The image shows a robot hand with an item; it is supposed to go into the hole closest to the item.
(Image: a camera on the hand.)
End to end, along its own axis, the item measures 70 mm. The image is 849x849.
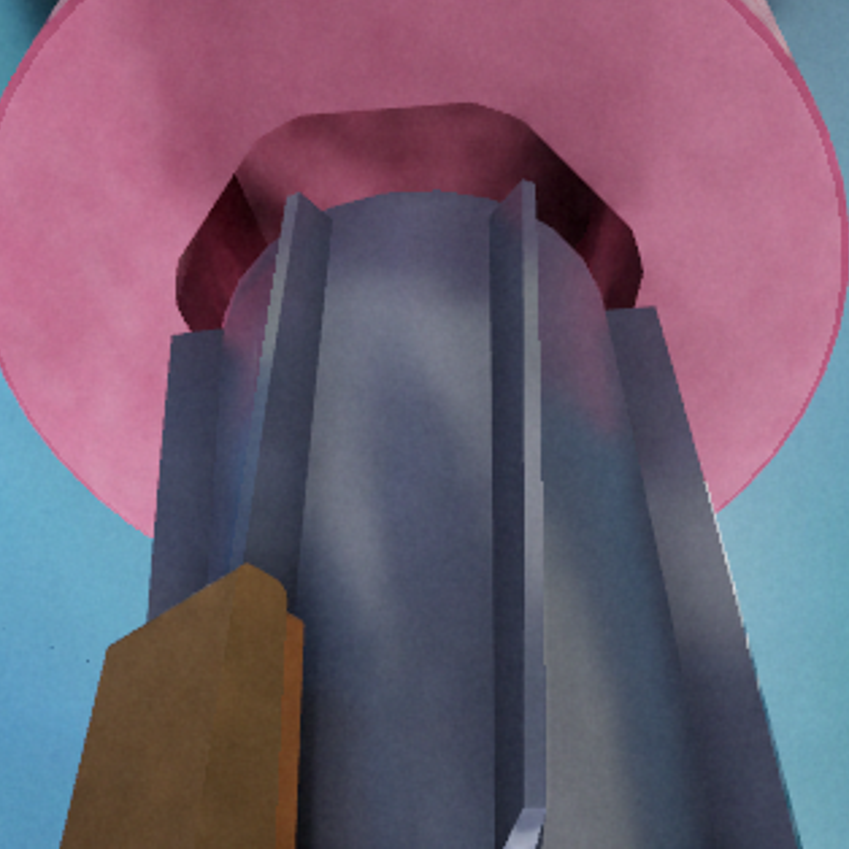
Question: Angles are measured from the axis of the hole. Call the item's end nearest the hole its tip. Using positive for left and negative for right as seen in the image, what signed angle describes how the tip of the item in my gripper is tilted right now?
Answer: 5°
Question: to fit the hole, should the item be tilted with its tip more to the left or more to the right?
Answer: right
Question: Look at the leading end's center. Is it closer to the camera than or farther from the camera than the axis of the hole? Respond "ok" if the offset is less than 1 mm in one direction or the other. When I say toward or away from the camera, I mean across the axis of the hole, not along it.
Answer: ok
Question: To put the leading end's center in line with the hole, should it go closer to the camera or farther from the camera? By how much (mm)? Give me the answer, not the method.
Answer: 0.7 mm farther
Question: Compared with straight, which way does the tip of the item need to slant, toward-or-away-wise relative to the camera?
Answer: Away from the camera
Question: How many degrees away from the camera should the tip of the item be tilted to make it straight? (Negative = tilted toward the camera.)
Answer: 8°
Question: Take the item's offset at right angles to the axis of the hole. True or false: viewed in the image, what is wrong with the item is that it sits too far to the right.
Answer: True
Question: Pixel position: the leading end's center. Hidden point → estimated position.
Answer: (415, 345)
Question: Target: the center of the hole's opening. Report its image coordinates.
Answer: (410, 311)
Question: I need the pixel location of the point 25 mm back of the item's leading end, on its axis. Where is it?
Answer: (432, 531)
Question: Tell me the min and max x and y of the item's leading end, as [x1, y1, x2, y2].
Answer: [222, 190, 604, 473]
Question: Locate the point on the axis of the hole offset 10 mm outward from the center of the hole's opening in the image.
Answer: (407, 364)
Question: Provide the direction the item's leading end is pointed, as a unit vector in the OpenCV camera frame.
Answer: [-0.08, -0.69, 0.72]
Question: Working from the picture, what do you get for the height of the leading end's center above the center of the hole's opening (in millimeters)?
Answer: 7.5
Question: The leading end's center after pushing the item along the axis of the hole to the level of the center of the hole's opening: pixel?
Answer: (416, 305)
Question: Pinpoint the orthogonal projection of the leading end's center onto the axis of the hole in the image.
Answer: (408, 350)
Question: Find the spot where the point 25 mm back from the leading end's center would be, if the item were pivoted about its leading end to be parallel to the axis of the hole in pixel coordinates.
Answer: (408, 504)
